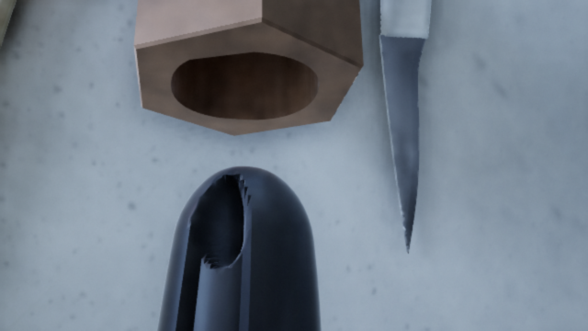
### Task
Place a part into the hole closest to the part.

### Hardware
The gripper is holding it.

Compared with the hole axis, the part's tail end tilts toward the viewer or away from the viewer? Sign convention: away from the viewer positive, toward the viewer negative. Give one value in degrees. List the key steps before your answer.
If it were straight, the part would be seen about 70° from end-on
It's seen about 72° from end-on
Its tail end leans 72 - 70 = 2° away from the viewer, so its leading end points toward the viewer
So: 2

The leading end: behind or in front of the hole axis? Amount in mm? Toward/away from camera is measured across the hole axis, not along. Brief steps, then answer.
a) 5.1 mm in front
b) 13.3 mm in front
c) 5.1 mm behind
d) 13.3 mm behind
Leading end at (245, 169), hole at (245, 89)
Gap along the axis ≈ 21.9 mm
Pushed straight in, it lands at (247, 54)
Its miss has a component of 34.8 px toward the viewer
Scale that way ≈ 2.61 px/mm
Offset = 34.8 / 2.61 = 13.3 mm
So: b
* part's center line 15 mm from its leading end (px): (242, 259)
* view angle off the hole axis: 62°
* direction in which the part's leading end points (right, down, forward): [0.01, -0.95, 0.32]
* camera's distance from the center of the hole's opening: 11.8 cm
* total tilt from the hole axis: 2°
